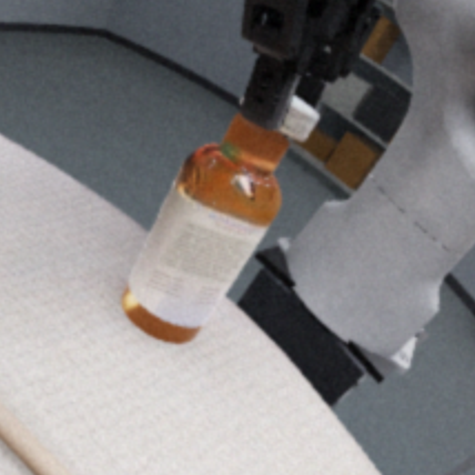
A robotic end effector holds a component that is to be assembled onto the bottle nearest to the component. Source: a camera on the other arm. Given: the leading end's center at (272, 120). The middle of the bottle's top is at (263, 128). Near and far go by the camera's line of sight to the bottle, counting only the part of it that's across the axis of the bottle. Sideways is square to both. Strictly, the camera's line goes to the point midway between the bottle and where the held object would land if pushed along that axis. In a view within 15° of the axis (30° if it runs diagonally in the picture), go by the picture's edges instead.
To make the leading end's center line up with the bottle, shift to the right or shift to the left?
Left
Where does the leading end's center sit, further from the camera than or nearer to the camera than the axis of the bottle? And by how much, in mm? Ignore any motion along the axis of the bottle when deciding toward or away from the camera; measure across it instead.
Unclear from this view: probably between 22 mm nearer and 5 mm further. A closer look or another angle would help.
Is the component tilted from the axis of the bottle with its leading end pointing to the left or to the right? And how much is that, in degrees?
Left, 2°
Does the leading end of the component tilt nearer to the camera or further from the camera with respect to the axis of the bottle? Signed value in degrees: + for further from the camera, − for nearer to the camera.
0
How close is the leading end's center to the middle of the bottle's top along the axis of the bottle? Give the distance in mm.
9 mm
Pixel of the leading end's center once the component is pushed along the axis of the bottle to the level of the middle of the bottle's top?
(266, 131)
